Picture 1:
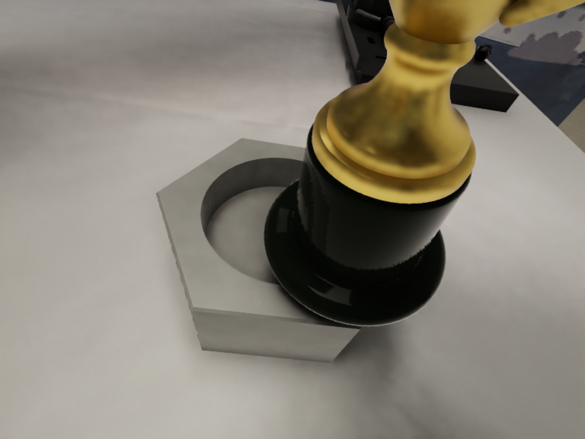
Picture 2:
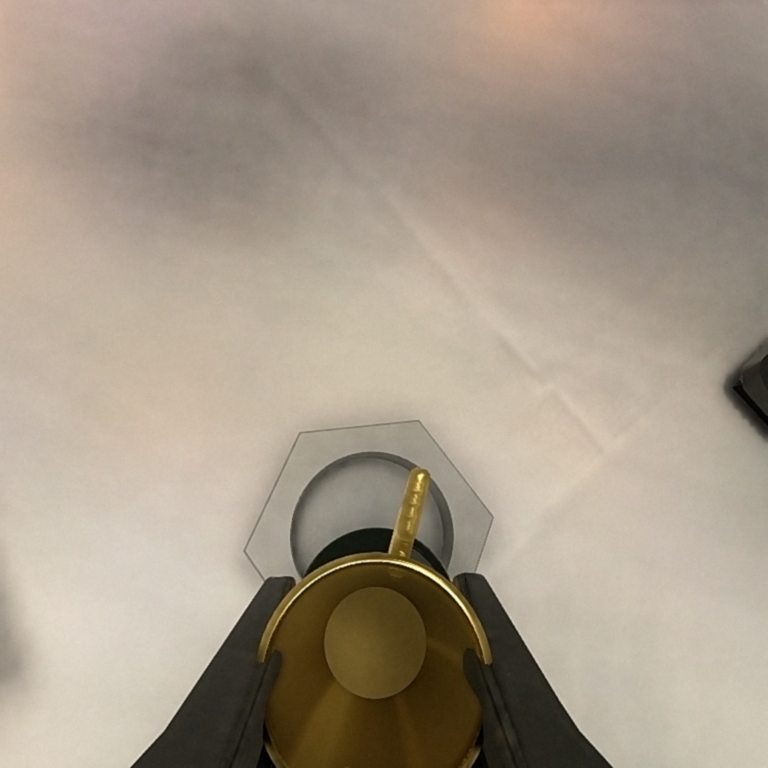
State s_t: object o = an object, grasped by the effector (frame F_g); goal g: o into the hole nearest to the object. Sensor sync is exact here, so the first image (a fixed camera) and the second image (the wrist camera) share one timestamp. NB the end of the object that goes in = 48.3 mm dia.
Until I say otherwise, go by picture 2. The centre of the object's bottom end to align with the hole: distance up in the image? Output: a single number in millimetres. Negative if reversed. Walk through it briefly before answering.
Leading end at (376, 611), hole at (373, 533)
Gap along the axis ≈ 8.2 mm
Pushed straight in, it lands at (373, 608)
Its miss has a component of 74.9 px down in the image
Scale that way ≈ 3.33 px/mm
Offset = 74.9 / 3.33 = 22.5 mm
Answer: 22.5
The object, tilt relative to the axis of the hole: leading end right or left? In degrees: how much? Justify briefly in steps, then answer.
Leading end at (376, 611)
50 mm back along its center line: (375, 633)
If it were straight, that would be at (404, 640)
The difference has a component of 28.8 px left
At about 4.72 px/mm, that's 28.8 / 4.72 = 6.1 mm
Its back end leans asin(6.1 / 50) = 7° that way, so its leading end points right
Answer: Right, 7°
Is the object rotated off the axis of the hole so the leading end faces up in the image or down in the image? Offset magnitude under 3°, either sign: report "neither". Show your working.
Leading end at (376, 611)
50 mm back along its center line: (375, 633)
If it were straight, that would be at (404, 640)
The difference has a component of 6.8 px up in the image
At about 5.19 px/mm, that's 6.8 / 5.19 = 1.3 mm
Its back end leans asin(1.3 / 50) = 1° that way, so its leading end points down in the image
Answer: neither
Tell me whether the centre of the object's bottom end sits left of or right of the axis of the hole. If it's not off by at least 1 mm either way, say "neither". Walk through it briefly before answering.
Leading end at (376, 611), hole at (373, 533)
Gap along the axis ≈ 8.2 mm
Pushed straight in, it lands at (373, 608)
Its miss has a component of 0.0 px left
Scale that way ≈ 3.13 px/mm
Offset = 0.0 / 3.13 = 0.0 mm
Answer: neither
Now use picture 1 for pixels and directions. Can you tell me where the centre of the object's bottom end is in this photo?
(352, 235)
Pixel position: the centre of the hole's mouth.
(287, 210)
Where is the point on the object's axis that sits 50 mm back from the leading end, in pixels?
(432, 33)
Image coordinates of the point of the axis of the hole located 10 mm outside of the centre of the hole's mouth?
(291, 187)
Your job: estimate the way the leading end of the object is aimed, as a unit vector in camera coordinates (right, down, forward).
[-0.05, 0.59, 0.80]
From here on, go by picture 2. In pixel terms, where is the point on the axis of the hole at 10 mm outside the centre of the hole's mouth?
(377, 532)
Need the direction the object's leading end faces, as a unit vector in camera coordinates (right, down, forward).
[-0.01, 0.30, 0.95]
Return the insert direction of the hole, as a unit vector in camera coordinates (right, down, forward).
[-0.13, 0.28, 0.95]
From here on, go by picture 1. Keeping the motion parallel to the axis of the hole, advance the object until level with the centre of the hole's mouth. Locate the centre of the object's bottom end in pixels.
(344, 252)
